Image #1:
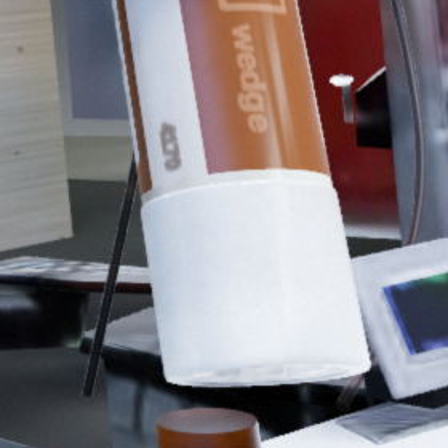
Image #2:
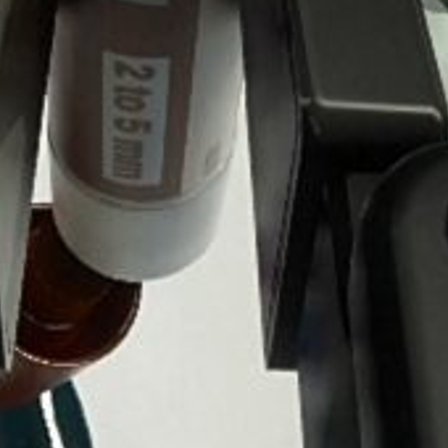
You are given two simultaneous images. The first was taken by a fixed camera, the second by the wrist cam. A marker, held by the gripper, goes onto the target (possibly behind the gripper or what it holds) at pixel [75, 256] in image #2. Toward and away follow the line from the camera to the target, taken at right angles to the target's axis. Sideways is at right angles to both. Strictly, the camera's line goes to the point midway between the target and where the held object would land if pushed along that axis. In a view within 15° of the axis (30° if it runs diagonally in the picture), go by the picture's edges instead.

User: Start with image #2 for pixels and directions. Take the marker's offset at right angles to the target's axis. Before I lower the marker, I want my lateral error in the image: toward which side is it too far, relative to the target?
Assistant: The right.
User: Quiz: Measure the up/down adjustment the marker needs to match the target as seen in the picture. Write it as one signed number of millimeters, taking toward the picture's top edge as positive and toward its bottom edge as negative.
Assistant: -5.0 mm
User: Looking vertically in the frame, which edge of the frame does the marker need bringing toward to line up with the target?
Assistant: The bottom edge
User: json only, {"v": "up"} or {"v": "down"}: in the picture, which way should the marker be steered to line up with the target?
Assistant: {"v": "down"}
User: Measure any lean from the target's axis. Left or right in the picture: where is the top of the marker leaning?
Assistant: Left
